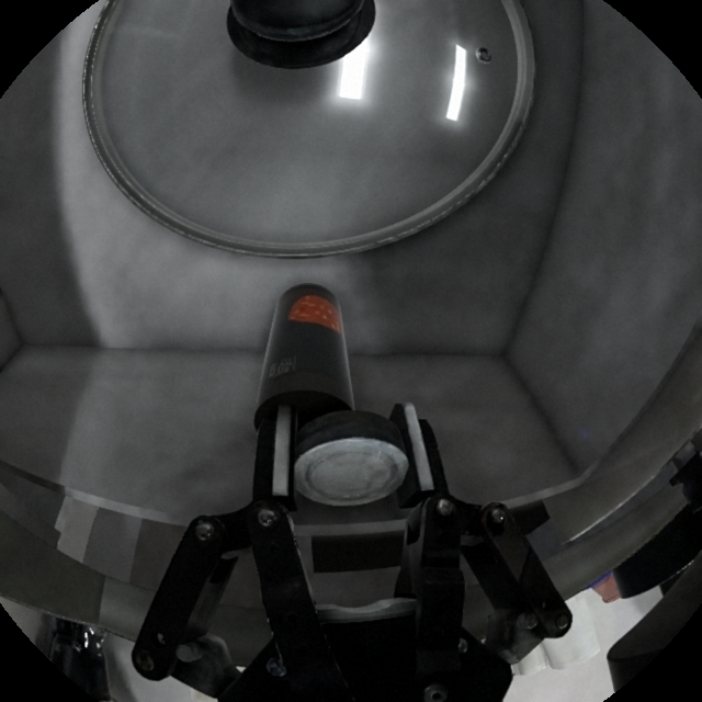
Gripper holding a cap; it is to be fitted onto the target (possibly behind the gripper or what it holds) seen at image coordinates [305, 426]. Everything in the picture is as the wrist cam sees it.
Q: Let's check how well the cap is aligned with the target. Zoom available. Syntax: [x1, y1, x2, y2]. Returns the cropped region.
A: [160, 320, 450, 610]
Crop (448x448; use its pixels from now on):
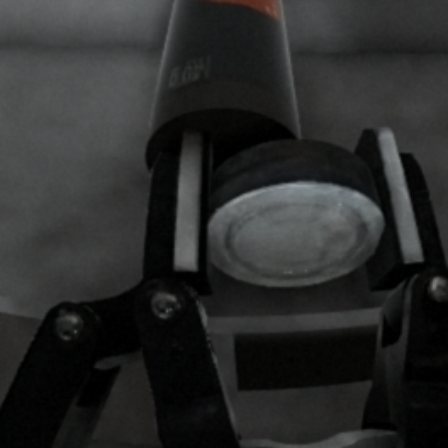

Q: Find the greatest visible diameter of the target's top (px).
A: 159 px

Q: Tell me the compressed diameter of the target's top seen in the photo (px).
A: 100 px

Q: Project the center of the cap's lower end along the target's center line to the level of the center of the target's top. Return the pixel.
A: [286, 163]

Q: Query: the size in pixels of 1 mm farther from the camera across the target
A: 2.5

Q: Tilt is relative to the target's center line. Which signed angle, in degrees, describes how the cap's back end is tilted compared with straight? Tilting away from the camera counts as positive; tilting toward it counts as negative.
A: -5°

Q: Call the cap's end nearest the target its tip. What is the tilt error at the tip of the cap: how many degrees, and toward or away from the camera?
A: 5° away from the camera

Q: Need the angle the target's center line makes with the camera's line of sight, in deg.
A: 52°

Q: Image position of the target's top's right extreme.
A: [304, 160]

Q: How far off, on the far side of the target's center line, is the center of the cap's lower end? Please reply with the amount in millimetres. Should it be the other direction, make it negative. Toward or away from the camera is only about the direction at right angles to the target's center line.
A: 1

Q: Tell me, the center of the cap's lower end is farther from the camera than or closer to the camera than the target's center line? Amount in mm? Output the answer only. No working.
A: Farther, 1 mm

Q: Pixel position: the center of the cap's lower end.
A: [290, 199]

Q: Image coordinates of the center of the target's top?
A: [224, 164]

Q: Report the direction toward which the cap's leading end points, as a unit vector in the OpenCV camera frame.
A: [-0.09, -0.53, 0.84]

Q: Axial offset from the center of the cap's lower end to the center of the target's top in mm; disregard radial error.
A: 11 mm
